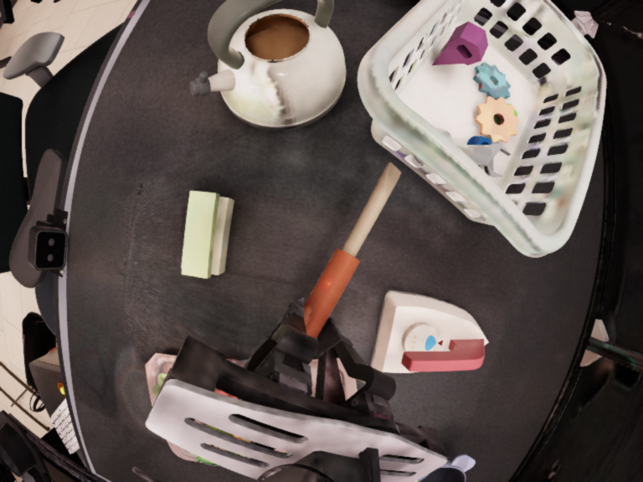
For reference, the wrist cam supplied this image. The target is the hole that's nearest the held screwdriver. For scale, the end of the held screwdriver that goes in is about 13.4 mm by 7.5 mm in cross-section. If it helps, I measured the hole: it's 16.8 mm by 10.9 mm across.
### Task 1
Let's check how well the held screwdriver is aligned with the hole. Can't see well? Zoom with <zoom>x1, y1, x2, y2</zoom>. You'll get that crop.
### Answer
<zoom>320, 0, 550, 230</zoom>
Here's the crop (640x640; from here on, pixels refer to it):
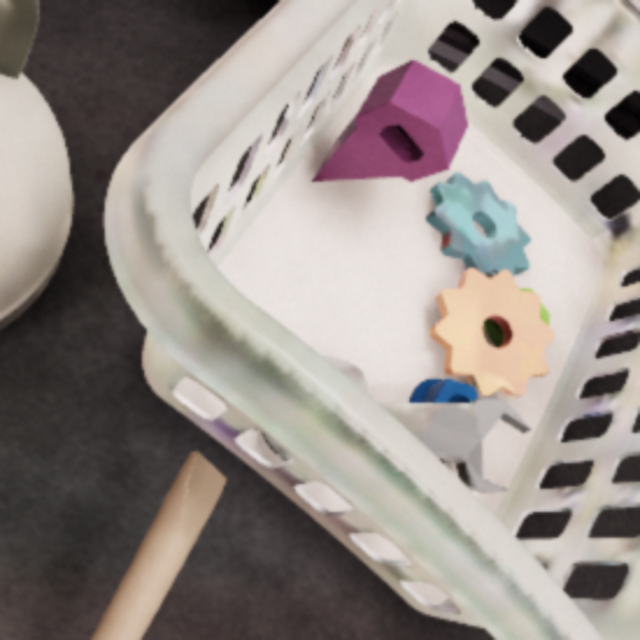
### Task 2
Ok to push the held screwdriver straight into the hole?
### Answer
No. Swing the held screwdriver's back end 2.1° left and 4.9° farther from the camera, pivoting on its leading end. Roll it 4.7° counterclockwise, as seen from its back end. Move the held screwdriver 4.0 mm right and 3.7 mm closer to the camera. Then push it straight in.
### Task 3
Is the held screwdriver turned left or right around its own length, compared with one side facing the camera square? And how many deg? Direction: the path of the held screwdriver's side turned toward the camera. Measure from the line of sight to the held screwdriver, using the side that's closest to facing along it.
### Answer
Right, 33.3°
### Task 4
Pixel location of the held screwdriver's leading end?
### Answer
(210, 464)
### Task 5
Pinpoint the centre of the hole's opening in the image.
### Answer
(401, 143)
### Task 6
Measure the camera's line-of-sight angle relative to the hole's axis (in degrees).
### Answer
42.1°
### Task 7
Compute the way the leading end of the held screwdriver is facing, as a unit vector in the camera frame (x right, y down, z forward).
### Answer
[0.49, -0.87, 0.08]
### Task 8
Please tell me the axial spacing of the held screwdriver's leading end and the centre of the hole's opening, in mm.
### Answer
148.6 mm
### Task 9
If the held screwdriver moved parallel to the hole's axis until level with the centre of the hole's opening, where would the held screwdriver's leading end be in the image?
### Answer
(388, 144)
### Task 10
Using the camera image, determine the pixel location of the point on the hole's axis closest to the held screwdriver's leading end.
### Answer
(224, 467)
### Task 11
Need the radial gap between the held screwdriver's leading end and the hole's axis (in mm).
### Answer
5.5 mm
